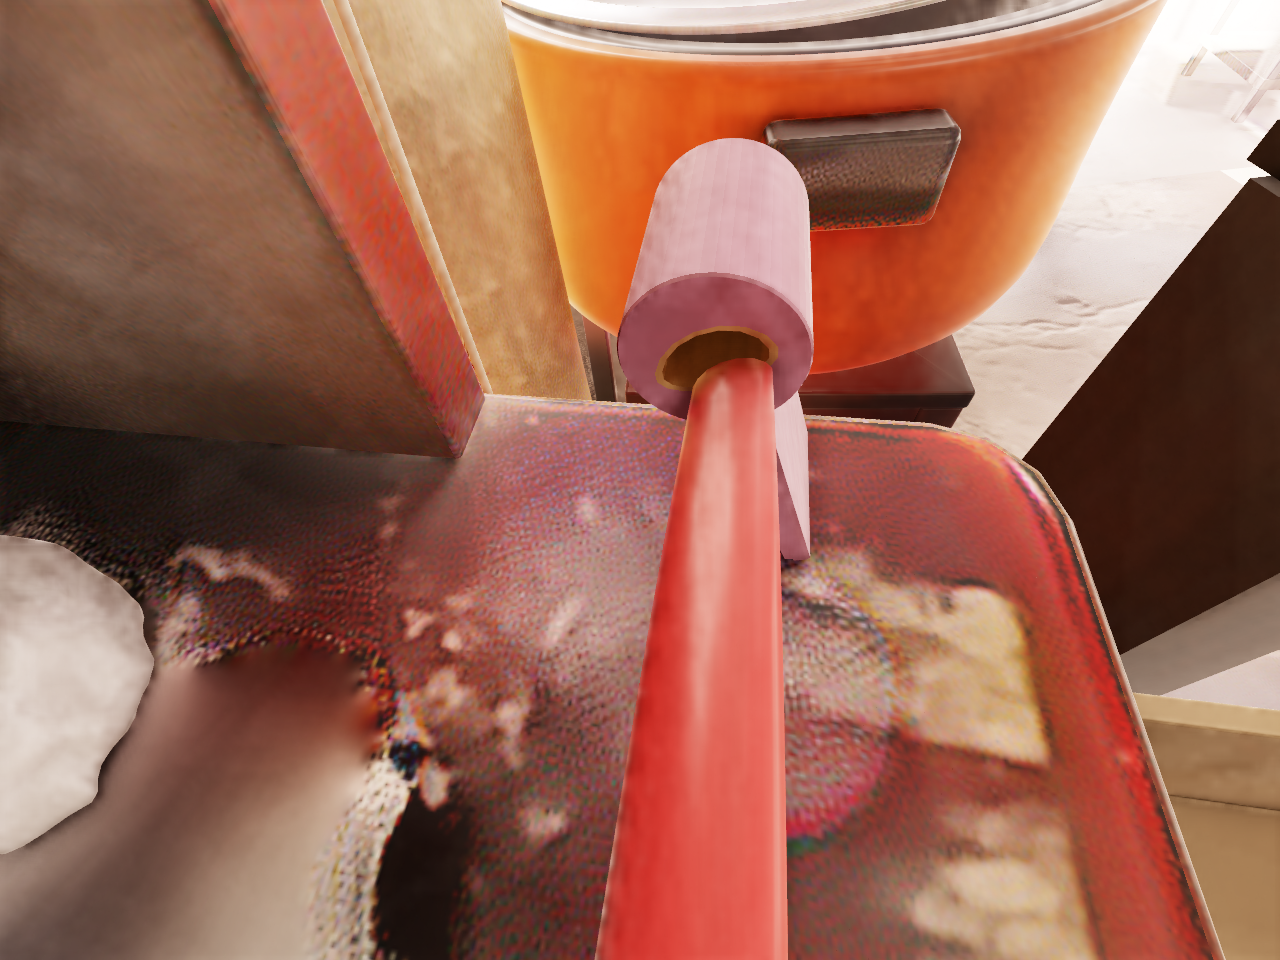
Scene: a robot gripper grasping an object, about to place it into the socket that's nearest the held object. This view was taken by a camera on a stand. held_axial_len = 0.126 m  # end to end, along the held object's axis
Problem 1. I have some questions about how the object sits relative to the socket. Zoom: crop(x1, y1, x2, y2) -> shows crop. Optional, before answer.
crop(470, 290, 900, 720)
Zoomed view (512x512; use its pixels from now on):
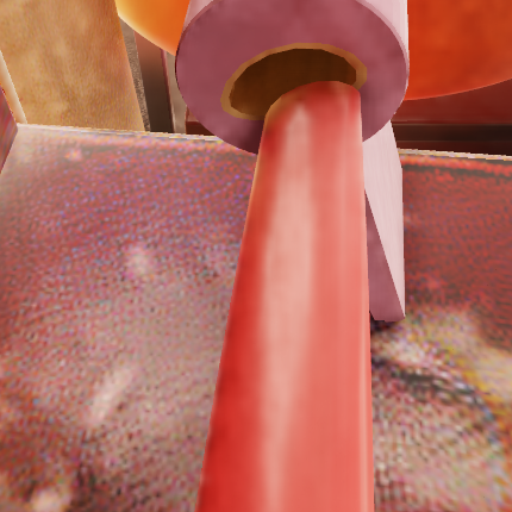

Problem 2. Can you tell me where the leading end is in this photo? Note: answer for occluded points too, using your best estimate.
[310, 100]

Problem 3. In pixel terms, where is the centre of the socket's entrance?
[288, 83]

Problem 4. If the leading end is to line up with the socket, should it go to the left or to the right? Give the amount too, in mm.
3 mm left

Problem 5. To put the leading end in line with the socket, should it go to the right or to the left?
left

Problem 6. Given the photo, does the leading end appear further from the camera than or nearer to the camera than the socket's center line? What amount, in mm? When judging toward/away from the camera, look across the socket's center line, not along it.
1 mm further

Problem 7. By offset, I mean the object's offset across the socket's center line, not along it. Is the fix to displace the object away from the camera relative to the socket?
No

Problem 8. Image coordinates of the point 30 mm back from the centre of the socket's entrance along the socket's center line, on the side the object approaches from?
[267, 254]

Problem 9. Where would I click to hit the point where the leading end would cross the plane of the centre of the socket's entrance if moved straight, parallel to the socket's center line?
[311, 91]

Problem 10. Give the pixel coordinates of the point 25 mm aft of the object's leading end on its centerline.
[300, 221]

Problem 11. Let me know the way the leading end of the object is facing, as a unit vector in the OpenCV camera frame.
[0.16, -0.71, 0.69]

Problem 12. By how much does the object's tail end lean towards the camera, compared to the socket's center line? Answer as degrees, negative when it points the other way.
+9
